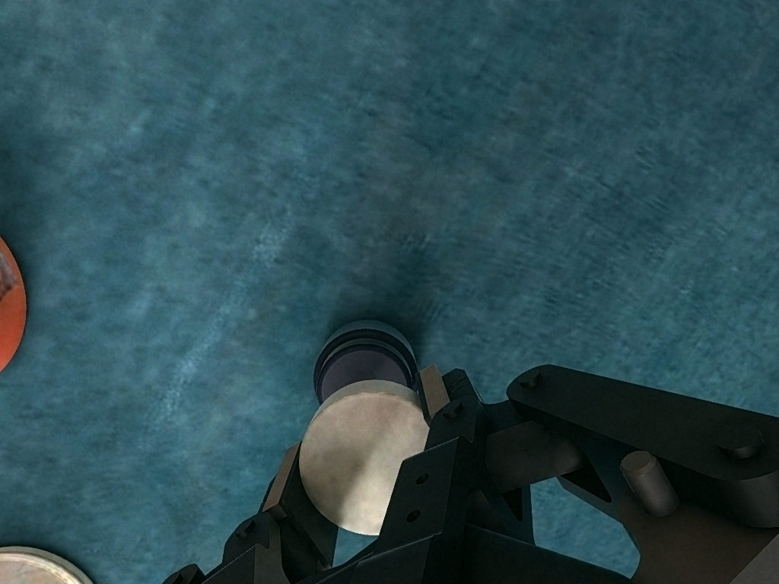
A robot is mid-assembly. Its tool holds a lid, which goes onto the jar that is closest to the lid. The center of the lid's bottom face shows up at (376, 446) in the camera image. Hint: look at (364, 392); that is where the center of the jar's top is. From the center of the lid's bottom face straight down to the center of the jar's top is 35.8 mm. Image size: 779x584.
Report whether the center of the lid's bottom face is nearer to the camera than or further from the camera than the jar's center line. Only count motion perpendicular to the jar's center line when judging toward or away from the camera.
Further
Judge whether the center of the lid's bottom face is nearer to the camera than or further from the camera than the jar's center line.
Further
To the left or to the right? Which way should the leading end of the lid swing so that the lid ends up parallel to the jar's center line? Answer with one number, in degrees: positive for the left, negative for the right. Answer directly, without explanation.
2
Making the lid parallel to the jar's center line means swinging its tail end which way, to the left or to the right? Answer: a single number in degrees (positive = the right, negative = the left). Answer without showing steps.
2
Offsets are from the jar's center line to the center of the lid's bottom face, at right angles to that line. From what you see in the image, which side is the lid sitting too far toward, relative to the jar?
The right
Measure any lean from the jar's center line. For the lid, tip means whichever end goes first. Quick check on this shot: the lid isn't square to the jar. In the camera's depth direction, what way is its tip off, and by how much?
Away from the camera, 2°
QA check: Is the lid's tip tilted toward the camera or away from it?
The tip is tilted 2° away from the camera.
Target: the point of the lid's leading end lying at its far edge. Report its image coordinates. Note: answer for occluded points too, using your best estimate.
(371, 512)
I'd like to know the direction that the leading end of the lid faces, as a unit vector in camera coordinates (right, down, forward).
[0.03, -0.11, 0.99]
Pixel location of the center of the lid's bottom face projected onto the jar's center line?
(360, 434)
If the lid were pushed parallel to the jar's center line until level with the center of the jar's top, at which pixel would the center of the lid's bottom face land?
(377, 402)
